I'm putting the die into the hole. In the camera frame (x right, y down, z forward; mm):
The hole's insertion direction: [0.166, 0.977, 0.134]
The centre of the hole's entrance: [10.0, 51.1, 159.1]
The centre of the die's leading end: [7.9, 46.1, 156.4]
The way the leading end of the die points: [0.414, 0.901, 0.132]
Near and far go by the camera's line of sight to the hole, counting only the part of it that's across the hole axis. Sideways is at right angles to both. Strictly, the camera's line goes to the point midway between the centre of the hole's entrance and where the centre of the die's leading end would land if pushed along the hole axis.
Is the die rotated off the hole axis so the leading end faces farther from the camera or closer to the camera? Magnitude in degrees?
0°

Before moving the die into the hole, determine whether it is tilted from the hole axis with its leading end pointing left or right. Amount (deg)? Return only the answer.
right, 15°

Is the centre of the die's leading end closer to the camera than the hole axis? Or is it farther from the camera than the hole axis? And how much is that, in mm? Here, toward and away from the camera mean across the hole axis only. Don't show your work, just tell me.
closer, 2 mm

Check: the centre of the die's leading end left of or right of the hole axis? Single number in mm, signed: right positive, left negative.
-1
